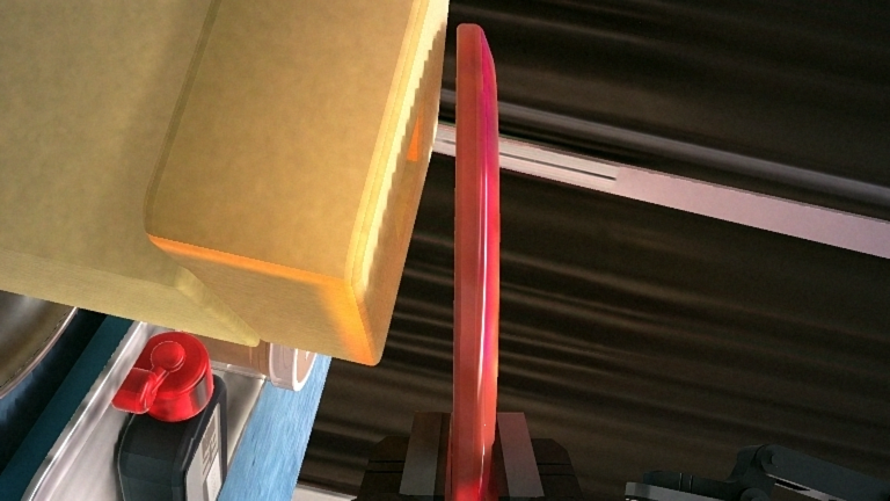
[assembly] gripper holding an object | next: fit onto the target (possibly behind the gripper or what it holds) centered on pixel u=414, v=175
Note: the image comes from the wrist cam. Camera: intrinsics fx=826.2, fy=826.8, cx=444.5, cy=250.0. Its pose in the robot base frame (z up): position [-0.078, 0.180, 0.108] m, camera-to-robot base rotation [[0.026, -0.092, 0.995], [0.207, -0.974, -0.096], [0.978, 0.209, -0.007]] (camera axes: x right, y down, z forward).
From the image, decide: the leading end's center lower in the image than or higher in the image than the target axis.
Lower
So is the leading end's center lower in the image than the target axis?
Yes
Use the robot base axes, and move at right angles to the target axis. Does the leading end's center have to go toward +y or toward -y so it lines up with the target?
+y
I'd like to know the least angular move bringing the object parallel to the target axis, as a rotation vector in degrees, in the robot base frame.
[11, -1, 0]
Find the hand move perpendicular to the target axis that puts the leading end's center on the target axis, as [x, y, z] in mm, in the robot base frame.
[-2.5, 17.5, 0.0]
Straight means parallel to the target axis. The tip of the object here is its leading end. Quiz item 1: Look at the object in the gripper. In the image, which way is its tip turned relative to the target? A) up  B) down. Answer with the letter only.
B
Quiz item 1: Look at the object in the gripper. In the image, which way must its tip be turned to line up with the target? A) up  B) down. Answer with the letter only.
A
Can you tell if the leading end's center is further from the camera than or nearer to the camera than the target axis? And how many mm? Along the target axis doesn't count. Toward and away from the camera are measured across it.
Can't tell exactly from this view: somewhere between 2.0 mm further and 14.0 mm further. A closer look or another angle would help.
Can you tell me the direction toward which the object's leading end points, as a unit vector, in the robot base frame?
[-0.01, -0.20, -0.98]
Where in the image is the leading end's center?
[454, 270]
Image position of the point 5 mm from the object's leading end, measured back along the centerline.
[478, 270]
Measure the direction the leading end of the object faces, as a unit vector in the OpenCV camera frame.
[-1.00, -0.01, 0.01]
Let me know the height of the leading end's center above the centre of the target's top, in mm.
12.0
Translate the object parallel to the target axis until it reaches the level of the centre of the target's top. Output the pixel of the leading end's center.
[397, 258]
